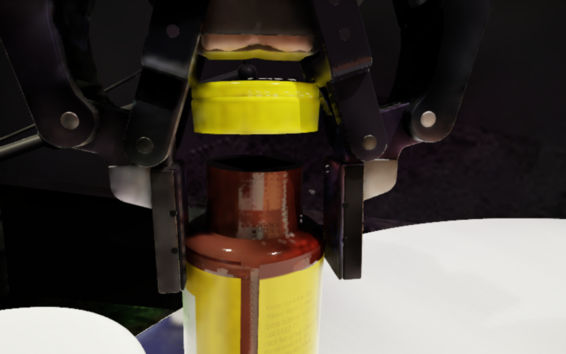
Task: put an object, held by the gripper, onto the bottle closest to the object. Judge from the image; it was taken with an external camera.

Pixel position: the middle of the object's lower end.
(256, 130)

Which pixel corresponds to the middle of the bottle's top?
(255, 162)

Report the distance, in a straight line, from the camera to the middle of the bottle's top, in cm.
12.1 cm

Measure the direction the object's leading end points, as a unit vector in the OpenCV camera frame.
[0.01, 0.98, 0.18]

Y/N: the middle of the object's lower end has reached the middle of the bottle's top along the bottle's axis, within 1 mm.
No

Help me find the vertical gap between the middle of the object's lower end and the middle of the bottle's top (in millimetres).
10.8

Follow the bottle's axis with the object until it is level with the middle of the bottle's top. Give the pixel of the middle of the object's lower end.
(256, 163)

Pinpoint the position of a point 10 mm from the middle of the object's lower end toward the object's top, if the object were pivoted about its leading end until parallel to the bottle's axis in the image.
(257, 98)

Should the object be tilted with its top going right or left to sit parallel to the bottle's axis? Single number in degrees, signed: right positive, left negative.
+2

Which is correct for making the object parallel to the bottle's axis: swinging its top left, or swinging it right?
Right

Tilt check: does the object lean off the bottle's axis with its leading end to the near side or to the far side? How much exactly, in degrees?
2° to the near side

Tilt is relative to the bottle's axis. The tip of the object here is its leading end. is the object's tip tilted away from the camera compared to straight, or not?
no

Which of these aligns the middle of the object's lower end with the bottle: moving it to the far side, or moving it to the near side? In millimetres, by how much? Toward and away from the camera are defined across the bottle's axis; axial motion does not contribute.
1.8 mm to the far side
